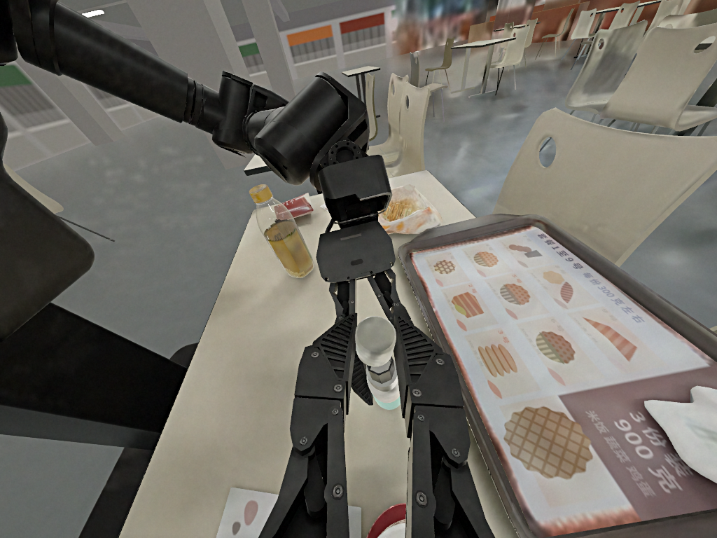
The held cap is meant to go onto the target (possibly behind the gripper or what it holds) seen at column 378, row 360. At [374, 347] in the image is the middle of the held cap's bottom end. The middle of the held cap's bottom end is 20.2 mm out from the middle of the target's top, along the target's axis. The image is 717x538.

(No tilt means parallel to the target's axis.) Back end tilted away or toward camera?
toward
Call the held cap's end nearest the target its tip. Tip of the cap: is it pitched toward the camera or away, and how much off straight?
Away, 4°
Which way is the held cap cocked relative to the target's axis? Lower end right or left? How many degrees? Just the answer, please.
Left, 9 deg
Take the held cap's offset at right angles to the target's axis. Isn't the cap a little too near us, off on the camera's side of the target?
No
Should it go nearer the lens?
Yes
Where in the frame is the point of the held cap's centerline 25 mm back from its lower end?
[375, 333]
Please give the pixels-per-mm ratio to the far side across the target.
1.2
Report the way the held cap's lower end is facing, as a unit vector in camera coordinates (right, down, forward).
[0.02, 0.67, 0.74]
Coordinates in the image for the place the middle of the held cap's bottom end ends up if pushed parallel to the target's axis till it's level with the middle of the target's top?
[377, 357]
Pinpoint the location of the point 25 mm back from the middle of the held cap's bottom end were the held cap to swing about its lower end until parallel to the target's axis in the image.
[370, 332]
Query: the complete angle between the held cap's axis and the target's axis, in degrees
10 deg
